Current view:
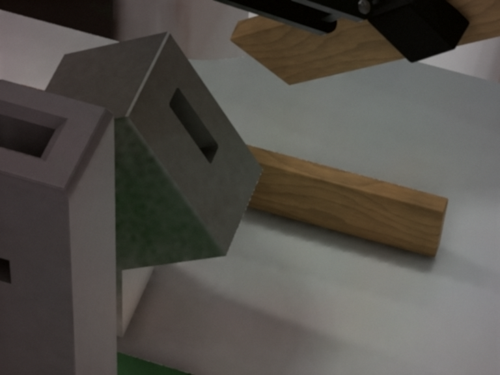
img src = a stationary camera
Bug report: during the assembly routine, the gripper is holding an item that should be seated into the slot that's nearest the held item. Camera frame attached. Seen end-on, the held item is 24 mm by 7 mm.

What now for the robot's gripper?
Tilt the item's tail end 20° away from the camera, pivoting on its leading end. Twist it 10° clockwise, as seen from its tail end. Move the item 1.65 cm down in the image and 0.27 cm away from the camera. Then push it straight in.
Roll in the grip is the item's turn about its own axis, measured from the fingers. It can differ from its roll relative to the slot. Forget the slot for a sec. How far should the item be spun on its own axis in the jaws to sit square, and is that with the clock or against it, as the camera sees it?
9 degrees with the clock
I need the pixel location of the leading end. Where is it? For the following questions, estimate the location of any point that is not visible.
(263, 53)
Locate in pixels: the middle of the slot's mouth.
(194, 125)
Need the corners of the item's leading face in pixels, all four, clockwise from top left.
(237, 19), (298, 66), (289, 86), (228, 40)
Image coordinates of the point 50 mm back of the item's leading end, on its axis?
(377, 24)
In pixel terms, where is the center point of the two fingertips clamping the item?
(460, 30)
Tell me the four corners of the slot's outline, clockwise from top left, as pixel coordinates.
(177, 86), (219, 146), (210, 164), (168, 104)
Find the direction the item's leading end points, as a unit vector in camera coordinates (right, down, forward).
[-0.59, 0.10, 0.80]
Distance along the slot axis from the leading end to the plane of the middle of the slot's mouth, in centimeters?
3.01 cm
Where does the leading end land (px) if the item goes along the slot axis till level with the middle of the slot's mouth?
(177, 71)
